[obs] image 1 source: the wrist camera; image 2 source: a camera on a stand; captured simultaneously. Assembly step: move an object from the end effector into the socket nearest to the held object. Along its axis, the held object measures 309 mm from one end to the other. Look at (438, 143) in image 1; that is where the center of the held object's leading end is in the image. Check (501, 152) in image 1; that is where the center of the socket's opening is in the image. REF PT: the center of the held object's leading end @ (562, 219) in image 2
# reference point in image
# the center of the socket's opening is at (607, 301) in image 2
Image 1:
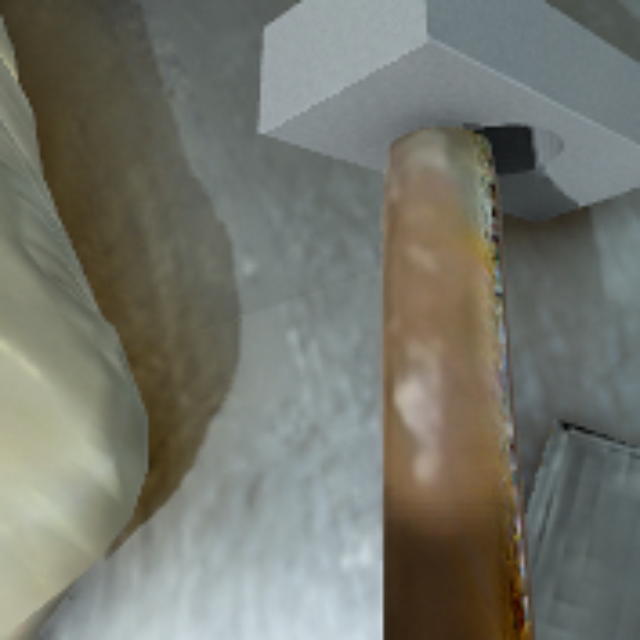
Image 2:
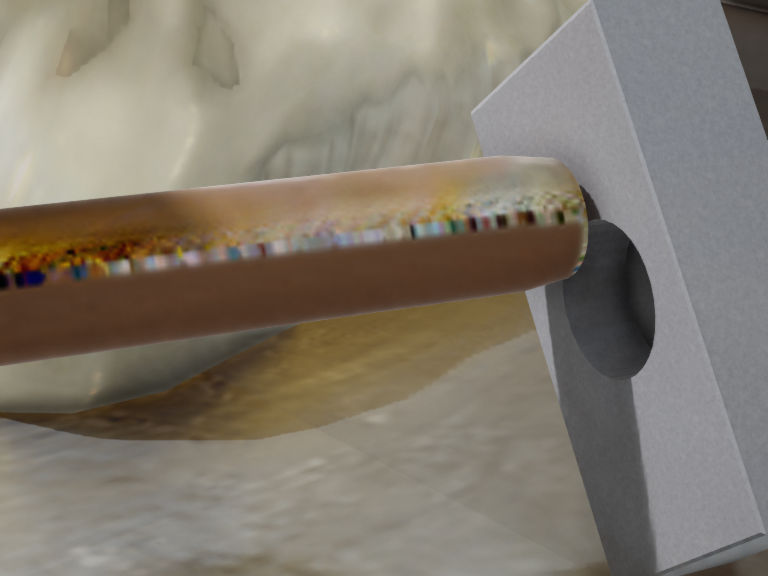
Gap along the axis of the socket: 1.5 mm
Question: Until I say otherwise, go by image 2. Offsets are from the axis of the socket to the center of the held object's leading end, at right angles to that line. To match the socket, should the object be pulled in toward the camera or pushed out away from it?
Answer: Pulled in
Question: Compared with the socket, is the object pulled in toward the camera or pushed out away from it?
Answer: Pushed out
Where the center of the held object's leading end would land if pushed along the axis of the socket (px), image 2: (568, 218)
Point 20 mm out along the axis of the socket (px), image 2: (519, 317)
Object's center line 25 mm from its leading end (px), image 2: (452, 233)
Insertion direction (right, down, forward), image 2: [0.89, -0.15, 0.44]
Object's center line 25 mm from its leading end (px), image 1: (443, 240)
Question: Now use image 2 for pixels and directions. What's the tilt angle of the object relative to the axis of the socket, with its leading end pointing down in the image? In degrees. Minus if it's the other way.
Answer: 1
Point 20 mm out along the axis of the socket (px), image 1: (508, 225)
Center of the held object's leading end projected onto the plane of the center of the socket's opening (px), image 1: (438, 137)
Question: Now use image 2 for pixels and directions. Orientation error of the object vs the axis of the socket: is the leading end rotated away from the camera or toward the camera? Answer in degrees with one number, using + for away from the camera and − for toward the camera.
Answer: 0
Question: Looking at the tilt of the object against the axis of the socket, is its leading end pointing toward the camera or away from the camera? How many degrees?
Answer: 0°
